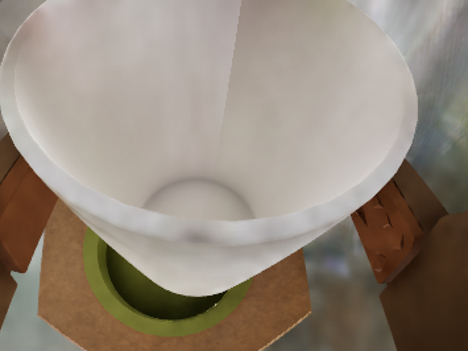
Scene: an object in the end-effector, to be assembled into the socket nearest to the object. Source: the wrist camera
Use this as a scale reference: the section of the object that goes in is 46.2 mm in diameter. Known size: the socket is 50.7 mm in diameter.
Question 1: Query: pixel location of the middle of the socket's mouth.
(167, 249)
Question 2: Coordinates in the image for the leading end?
(196, 232)
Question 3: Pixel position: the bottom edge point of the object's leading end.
(196, 297)
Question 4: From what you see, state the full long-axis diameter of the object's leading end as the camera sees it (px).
133 px
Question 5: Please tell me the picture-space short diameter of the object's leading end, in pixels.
120 px
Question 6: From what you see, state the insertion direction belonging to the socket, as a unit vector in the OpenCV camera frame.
[-0.01, 0.61, 0.80]
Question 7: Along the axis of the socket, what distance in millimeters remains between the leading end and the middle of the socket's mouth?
Unclear from nearly end-on: probably 0 to 11 mm. A side view would help.
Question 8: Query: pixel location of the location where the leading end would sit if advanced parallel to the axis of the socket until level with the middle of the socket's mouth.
(196, 236)
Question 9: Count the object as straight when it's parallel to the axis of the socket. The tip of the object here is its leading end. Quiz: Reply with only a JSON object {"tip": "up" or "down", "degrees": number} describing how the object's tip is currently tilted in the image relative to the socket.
{"tip": "down", "degrees": 8}
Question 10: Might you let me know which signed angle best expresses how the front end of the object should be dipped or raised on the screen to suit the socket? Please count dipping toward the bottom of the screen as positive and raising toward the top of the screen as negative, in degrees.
-8°
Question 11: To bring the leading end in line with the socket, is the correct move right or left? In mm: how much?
Left, 10 mm
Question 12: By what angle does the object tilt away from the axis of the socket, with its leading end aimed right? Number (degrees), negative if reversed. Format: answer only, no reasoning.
-3
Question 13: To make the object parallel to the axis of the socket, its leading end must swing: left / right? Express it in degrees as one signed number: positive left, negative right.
-3
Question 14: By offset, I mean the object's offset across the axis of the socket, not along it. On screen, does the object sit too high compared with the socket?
Yes
